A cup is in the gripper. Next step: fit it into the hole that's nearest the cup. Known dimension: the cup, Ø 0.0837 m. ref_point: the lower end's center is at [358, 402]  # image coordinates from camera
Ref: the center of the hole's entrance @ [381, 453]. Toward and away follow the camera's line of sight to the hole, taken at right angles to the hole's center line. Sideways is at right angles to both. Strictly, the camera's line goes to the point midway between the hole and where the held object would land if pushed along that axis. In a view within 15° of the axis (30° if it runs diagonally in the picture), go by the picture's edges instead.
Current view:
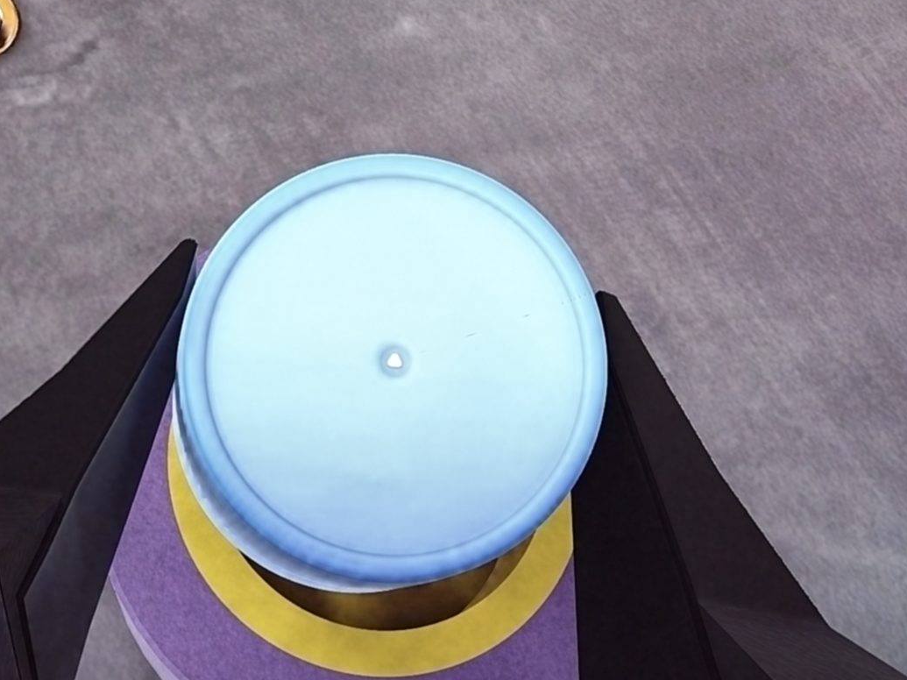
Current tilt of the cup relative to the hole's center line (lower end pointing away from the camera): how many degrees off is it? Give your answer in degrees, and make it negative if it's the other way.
+17
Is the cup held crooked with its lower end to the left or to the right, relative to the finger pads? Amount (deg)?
right, 1°
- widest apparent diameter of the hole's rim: 342 px
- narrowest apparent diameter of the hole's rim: 324 px
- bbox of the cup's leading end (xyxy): [174, 223, 539, 590]
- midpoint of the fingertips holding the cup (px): [397, 279]
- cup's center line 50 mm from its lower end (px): [370, 388]
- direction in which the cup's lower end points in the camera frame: [-0.04, 0.16, 0.99]
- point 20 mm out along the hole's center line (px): [395, 429]
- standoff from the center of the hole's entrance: 25.1 mm
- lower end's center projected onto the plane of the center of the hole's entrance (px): [343, 434]
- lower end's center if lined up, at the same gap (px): [399, 423]
